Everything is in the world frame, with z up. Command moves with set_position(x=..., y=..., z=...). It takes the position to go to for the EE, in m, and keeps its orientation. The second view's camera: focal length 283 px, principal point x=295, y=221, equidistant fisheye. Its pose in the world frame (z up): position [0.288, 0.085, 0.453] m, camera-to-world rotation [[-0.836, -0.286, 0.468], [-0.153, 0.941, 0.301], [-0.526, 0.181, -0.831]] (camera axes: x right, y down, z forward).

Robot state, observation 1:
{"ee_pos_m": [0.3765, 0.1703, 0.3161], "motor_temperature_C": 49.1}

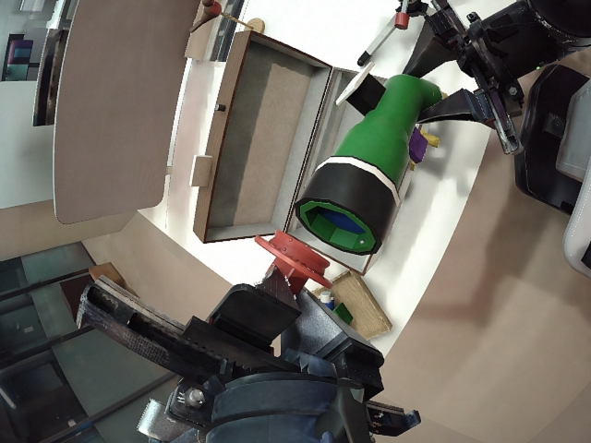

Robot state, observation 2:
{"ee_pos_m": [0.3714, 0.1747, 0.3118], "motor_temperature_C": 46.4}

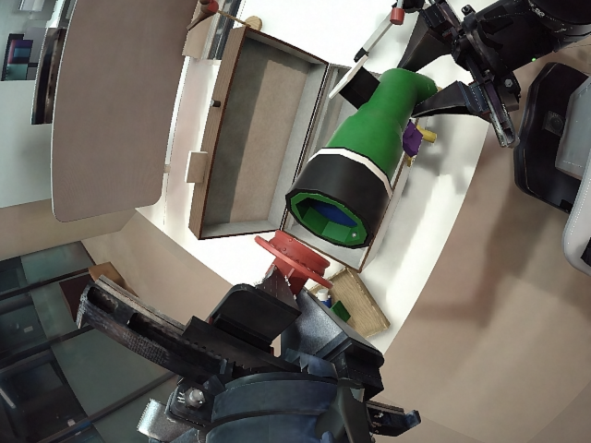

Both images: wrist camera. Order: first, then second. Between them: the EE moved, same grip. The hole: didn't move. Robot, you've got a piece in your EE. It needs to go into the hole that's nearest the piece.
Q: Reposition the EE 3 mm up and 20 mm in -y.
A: set_position(x=0.3714, y=0.1547, z=0.3148)
